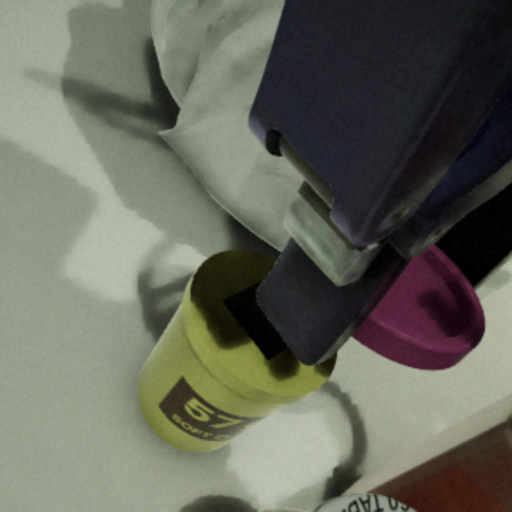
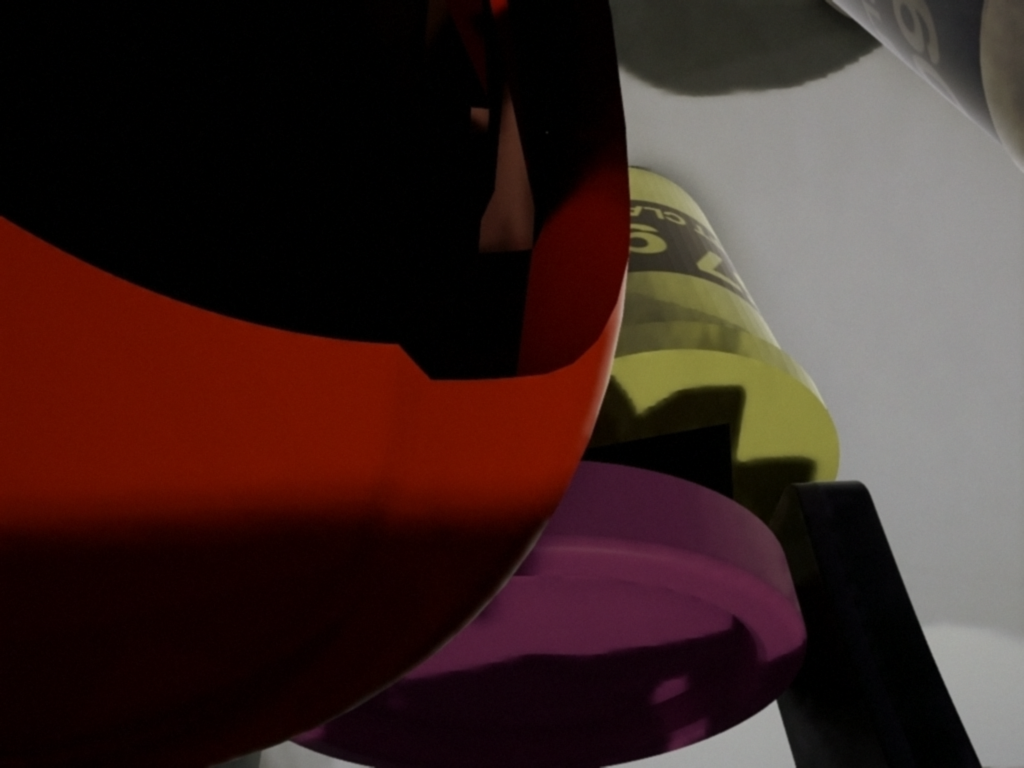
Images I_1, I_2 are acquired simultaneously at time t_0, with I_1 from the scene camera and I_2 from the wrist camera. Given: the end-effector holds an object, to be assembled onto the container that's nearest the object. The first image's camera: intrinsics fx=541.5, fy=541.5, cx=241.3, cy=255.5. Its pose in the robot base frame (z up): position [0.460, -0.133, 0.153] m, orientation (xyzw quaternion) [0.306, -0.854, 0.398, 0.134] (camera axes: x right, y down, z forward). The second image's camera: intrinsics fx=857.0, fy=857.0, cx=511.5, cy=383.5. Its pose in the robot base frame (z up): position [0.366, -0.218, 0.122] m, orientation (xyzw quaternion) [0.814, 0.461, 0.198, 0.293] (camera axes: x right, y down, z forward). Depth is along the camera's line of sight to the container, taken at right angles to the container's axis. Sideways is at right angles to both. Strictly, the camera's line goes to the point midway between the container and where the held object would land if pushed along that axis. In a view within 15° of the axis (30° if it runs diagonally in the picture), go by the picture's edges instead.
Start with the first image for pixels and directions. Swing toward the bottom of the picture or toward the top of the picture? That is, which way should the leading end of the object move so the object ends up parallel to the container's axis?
Up
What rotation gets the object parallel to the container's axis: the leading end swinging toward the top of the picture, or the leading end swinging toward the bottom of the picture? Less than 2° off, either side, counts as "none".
Up
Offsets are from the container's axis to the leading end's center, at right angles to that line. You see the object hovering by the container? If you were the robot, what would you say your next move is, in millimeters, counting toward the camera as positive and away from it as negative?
+14.2 mm
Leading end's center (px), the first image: (382, 287)
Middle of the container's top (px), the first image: (267, 316)
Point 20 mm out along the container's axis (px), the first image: (308, 274)
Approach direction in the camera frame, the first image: [-0.47, 0.60, 0.65]
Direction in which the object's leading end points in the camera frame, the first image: [-0.41, 0.70, 0.58]
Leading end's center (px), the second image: (517, 615)
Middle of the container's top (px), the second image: (652, 492)
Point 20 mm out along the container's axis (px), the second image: (685, 634)
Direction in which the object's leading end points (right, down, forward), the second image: [-0.05, -0.76, 0.65]
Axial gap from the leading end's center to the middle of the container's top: 23.3 mm
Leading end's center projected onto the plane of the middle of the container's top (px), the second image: (505, 441)
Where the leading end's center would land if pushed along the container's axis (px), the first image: (330, 333)
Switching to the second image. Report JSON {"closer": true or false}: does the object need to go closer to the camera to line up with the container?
{"closer": false}
